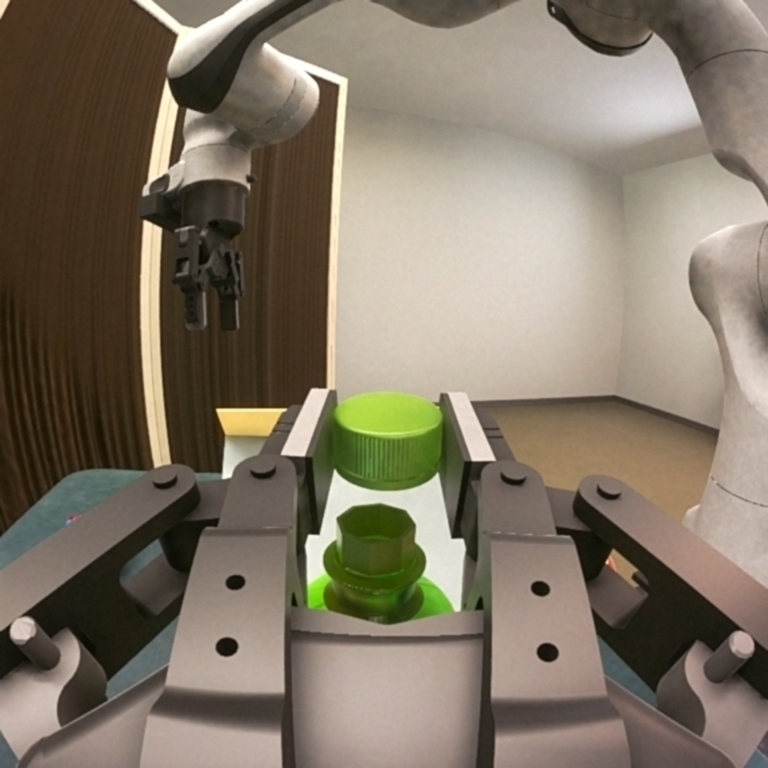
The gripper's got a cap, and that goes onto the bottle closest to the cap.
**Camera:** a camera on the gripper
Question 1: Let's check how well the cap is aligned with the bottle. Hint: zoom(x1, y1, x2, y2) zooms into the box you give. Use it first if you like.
zoom(250, 360, 510, 620)
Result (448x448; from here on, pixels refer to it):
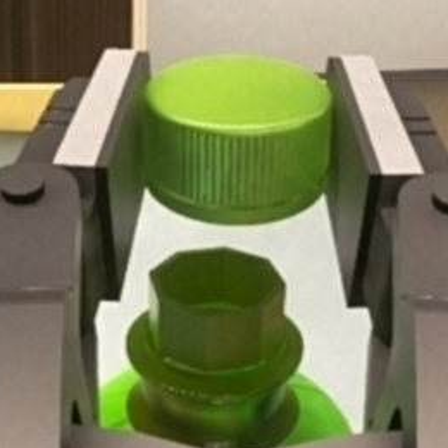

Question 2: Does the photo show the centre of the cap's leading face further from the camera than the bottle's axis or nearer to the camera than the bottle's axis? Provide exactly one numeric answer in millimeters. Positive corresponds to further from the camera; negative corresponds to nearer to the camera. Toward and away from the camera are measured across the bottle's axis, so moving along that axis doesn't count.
-1.6

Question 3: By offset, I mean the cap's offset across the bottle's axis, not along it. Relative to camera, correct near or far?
Far

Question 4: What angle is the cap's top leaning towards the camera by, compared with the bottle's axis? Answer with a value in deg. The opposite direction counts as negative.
8.4

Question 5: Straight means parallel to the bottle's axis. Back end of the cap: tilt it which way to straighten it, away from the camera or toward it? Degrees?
Away from the camera, 8.4°

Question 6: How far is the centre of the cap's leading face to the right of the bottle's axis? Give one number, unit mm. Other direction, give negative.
2.6

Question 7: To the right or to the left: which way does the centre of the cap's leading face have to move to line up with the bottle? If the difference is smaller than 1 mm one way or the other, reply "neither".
Left

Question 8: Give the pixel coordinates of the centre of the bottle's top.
(216, 278)

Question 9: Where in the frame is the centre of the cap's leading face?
(235, 174)

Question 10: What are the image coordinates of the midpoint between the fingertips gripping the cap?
(236, 123)

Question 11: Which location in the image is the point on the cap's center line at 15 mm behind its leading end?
(237, 91)

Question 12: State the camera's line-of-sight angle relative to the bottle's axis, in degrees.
58.6°

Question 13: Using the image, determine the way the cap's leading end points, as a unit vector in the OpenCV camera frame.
[-0.02, 0.94, 0.33]

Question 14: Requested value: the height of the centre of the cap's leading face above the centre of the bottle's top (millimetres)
21.2 mm

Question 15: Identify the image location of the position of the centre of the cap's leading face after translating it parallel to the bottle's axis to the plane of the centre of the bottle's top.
(231, 283)

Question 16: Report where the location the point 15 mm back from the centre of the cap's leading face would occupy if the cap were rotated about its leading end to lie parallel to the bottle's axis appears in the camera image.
(238, 86)
